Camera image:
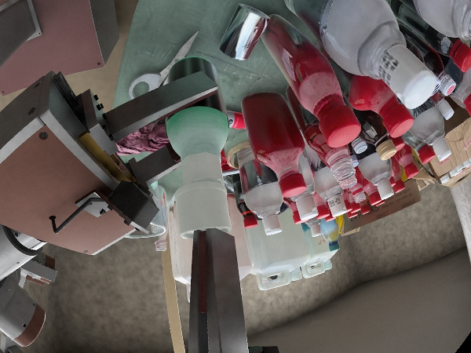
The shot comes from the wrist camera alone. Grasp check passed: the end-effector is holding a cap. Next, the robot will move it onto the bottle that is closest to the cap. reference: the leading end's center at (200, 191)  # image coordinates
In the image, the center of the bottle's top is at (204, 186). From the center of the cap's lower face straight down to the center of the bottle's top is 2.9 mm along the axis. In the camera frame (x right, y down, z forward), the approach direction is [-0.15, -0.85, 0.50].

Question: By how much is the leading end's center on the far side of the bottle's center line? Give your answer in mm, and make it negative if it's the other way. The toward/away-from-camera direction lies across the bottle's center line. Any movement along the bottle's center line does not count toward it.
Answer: -0.1
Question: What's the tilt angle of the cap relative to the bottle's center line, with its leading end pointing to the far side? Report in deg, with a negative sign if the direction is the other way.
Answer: 0
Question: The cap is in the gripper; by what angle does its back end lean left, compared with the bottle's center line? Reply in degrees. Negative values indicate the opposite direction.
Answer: 0
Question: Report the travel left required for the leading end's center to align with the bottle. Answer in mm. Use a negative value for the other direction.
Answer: -2.7
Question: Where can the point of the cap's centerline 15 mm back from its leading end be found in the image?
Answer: (203, 215)
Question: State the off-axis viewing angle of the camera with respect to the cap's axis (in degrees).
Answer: 66
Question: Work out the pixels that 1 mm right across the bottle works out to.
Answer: 1.6
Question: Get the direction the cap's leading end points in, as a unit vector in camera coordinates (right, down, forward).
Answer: [-0.16, -0.85, 0.50]
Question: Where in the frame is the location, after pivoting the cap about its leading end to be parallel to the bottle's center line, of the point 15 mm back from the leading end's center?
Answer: (203, 215)
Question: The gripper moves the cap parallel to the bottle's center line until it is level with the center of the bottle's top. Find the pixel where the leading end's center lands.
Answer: (199, 187)
